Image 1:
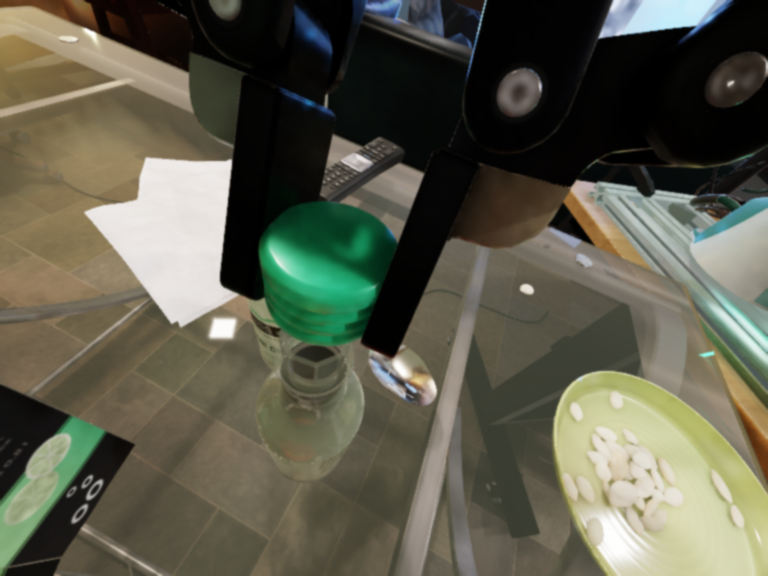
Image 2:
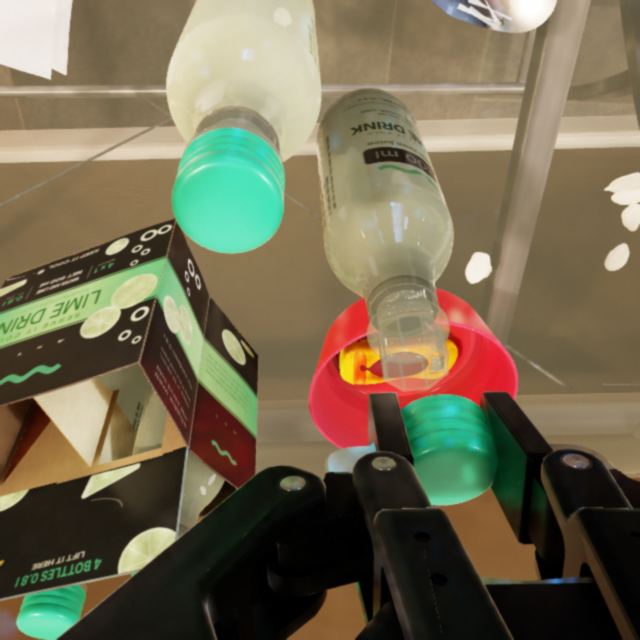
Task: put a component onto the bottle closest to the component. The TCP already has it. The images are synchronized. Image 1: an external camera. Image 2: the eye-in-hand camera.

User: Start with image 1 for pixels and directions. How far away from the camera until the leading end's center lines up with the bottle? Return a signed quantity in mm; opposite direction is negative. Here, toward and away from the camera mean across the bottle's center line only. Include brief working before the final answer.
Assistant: Image 1: leading end at (328, 295), bottle at (317, 333)
Image 2: leading end at (436, 425), bottle at (415, 368)
Let g be the gap along the axis, d the offset away from image 1's camera, and s the offset to the right in image 1
s ≈ 1.9 mm
In image 1 it looks 8.3 mm out along the axis: 0.48 g + 0.88 d - 0.02 s = 8.3
In image 2 it looks 16.2 mm out along the axis: 0.72 g - 0.68 d - 0.14 s = 16.2
Solving: g = 21.0 mm, d = -2.0 mm
Answer: 2.0
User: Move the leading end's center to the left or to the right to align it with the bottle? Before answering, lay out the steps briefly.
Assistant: Leading end at (328, 295), bottle at (317, 333)
Gap along the axis ≈ 21.0 mm
Pushed straight on, it lands at (323, 339)
Its miss has a component of 6.9 px to the right
Scale that way ≈ 3.62 px/mm
Offset = 6.9 / 3.62 = 1.9 mm
Answer: Left
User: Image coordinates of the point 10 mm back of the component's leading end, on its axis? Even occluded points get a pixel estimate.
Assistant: (331, 266)
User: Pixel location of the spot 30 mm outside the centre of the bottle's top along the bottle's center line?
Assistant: (321, 262)
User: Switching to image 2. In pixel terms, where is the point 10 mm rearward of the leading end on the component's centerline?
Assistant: (443, 455)
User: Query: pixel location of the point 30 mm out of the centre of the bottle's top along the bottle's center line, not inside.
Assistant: (433, 451)
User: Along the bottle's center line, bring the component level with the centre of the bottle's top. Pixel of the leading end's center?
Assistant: (424, 370)
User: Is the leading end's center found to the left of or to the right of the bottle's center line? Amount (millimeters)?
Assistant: 2.2 mm right
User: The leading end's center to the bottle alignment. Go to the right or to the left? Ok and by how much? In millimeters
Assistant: 2.2 mm left
